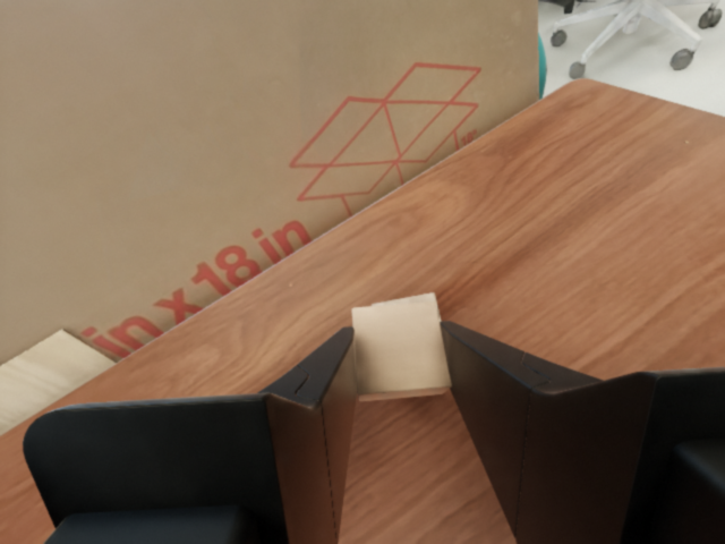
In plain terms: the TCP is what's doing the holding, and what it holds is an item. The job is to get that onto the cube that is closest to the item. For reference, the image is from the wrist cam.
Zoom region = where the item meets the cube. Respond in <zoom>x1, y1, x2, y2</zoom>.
<zoom>240, 230, 530, 520</zoom>
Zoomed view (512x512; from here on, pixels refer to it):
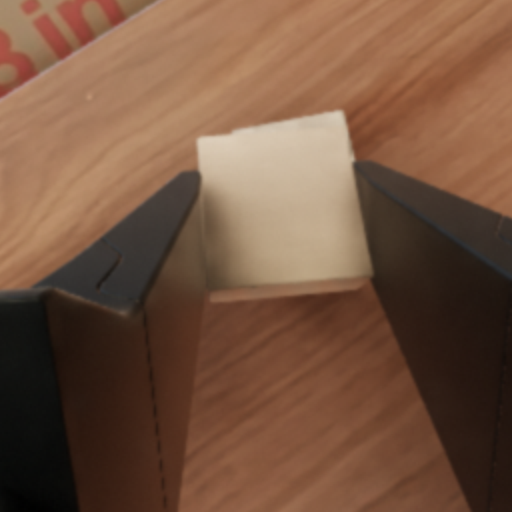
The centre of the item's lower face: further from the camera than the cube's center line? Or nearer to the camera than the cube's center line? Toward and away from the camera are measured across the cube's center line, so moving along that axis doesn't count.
nearer
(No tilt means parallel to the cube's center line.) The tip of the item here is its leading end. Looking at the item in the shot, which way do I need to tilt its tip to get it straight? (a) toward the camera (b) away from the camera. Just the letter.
a
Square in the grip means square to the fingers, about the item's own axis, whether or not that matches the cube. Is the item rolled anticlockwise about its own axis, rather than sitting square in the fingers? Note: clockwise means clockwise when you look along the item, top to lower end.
yes
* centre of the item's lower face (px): (275, 223)
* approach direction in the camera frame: [0.26, 0.56, 0.79]
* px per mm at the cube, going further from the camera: 3.9
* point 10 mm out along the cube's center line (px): (287, 152)
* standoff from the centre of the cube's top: 10 mm
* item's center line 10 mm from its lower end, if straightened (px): (265, 205)
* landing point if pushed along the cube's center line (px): (283, 240)
